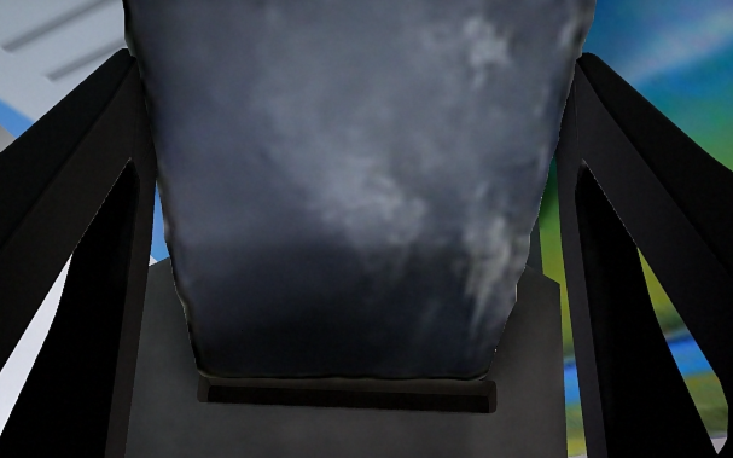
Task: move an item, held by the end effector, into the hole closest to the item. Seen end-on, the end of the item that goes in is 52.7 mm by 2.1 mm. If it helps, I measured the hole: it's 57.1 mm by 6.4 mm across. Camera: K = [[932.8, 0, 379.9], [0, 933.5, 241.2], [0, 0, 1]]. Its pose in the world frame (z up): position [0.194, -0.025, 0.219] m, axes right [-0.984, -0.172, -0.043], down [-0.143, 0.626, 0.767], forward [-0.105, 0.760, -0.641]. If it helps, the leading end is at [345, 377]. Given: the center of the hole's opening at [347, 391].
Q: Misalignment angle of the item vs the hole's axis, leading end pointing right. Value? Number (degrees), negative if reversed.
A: -1

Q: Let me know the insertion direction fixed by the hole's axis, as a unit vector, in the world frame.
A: [-0.13, 0.95, -0.28]

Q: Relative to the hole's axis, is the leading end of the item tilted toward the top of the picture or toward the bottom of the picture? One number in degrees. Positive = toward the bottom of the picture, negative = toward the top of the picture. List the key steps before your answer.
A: Leading end at [345, 377]
50 mm back along its center line: [347, 168]
If it were straight, that would be at [339, 275]
The difference has a component of 115.8 px toward the top of the picture
At about 6.68 px/mm, that's 115.8 / 6.68 = 17.3 mm
Its tail end leans asin(17.3 / 50) = 20° that way, so its leading end points toward the bottom of the picture
Answer: +20

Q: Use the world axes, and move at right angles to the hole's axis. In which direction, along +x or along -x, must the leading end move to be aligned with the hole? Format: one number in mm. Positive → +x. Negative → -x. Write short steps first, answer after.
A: Move right ≈ 0.3 mm, along [-0.99, -0.15, -0.05]
Move toward the bottom of the picture ≈ -0.4 mm, along [-0.09, 0.27, 0.96]
x: 0.3 × -0.99 + -0.4 × -0.09 = -0.3 mm
Answer: -0.3

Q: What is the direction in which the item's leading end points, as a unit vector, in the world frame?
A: [-0.14, 0.99, 0.07]

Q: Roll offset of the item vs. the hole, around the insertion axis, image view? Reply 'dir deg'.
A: ccw 3

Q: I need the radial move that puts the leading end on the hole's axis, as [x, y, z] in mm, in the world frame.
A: [-0.2, -0.2, -0.4]

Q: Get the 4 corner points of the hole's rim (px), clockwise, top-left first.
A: [199, 369], [496, 380], [497, 414], [196, 402]

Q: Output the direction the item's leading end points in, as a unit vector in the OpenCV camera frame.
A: [-0.03, 0.69, 0.72]

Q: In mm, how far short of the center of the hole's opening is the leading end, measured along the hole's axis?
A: Can't tell exactly from nearly end-on: about 0 to 19 mm. A look from the side would help.

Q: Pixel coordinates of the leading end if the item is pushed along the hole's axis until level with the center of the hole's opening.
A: [346, 393]
